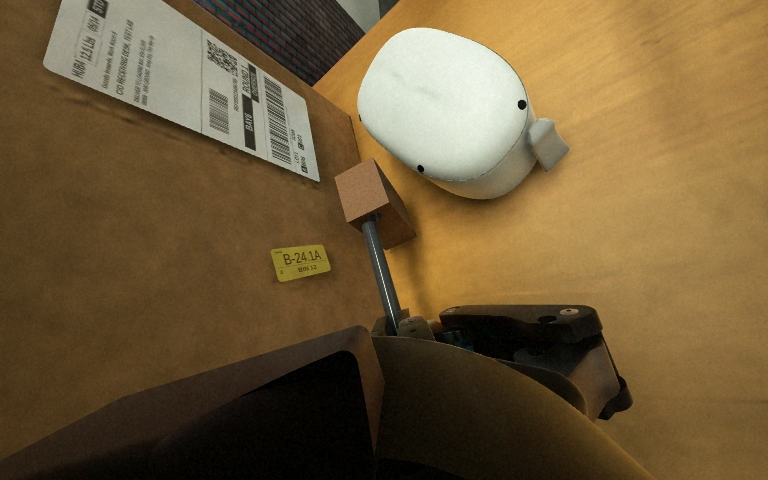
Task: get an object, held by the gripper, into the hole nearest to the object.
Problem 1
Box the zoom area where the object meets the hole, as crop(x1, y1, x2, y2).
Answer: crop(320, 190, 420, 290)
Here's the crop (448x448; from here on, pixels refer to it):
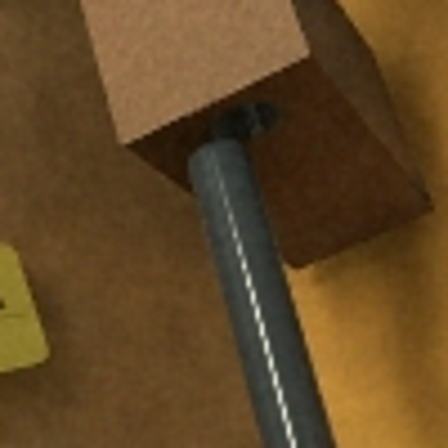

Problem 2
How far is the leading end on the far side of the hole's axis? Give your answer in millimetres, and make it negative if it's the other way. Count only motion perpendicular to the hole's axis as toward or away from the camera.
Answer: +2

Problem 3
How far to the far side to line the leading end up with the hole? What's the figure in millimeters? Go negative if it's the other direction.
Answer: -2

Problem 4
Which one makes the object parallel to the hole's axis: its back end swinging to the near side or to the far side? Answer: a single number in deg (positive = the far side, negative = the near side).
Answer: +4

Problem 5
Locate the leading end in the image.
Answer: (216, 153)

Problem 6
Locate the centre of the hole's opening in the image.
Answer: (245, 123)

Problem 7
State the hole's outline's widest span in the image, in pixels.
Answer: 69

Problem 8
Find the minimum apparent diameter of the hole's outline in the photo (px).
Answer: 34

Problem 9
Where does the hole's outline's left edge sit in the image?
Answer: (212, 134)

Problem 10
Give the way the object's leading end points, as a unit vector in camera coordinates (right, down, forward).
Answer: [-0.26, -0.85, 0.46]

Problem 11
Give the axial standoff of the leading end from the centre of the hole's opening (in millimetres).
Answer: 3

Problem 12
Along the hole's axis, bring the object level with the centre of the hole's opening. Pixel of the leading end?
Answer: (212, 140)
